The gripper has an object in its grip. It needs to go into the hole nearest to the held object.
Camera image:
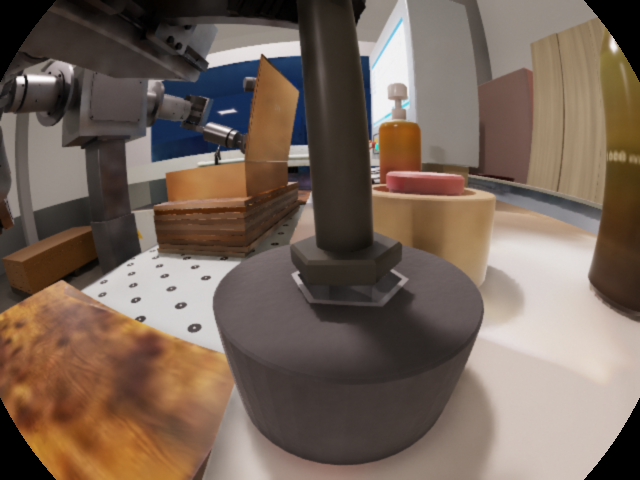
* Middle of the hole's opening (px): (349, 277)
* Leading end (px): (345, 264)
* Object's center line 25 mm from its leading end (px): (341, 181)
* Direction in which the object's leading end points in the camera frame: [0.07, 0.96, 0.28]
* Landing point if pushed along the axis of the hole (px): (345, 283)
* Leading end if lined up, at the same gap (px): (349, 258)
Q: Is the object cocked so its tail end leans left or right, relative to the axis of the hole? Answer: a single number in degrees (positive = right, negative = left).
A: -3
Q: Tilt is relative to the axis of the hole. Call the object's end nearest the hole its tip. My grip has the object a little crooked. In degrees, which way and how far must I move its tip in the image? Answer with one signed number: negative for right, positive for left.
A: 3°
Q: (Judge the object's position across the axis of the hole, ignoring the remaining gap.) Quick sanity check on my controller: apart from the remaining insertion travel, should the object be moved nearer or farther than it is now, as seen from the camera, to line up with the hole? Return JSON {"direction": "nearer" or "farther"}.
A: {"direction": "farther"}
